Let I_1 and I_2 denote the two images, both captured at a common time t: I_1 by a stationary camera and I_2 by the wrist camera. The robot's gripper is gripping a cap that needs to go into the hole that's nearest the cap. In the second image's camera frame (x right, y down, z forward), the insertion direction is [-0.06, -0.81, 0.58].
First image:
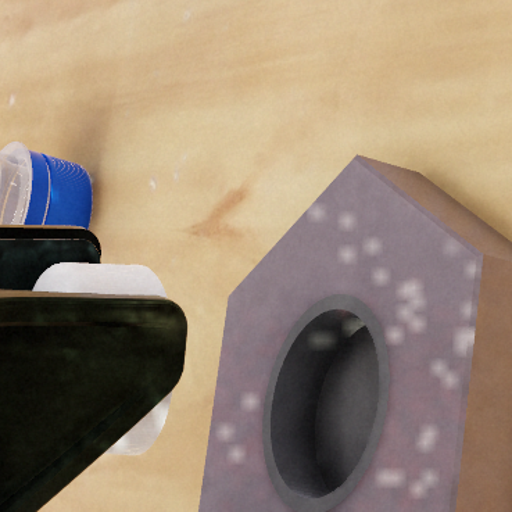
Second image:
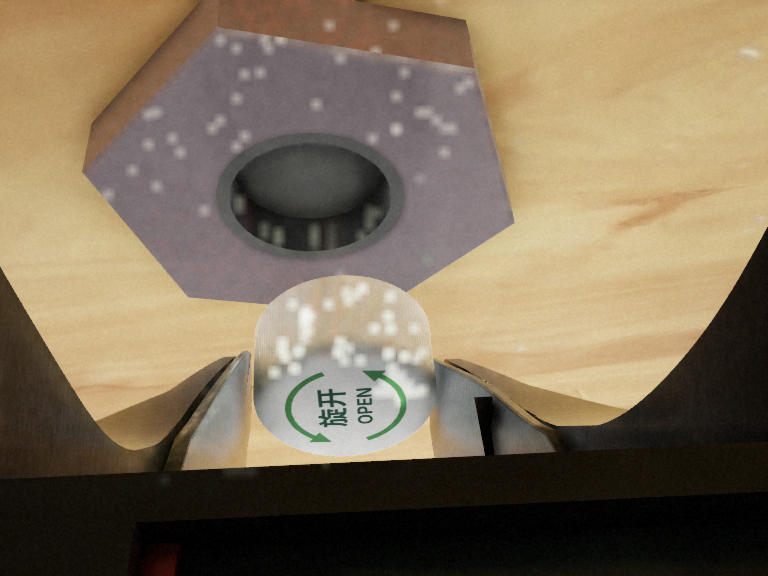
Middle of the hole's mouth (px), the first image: (322, 402)
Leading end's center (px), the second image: (342, 338)
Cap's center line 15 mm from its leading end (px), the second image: (346, 406)
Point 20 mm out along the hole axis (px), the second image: (312, 283)
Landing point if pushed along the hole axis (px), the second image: (337, 198)
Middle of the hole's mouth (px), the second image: (310, 201)
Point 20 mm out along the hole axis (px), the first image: (217, 379)
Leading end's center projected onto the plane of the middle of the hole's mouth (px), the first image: (306, 397)

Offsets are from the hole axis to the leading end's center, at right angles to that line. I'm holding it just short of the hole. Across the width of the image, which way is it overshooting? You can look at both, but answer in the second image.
To the right.
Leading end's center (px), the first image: (135, 359)

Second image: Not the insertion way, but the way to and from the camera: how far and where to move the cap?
0.6 mm farther from the camera
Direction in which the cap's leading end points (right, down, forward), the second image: [-0.07, -0.70, 0.71]

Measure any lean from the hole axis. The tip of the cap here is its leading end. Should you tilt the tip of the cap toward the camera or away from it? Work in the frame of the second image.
toward

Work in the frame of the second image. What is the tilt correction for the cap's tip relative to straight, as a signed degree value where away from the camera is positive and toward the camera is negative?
-10°
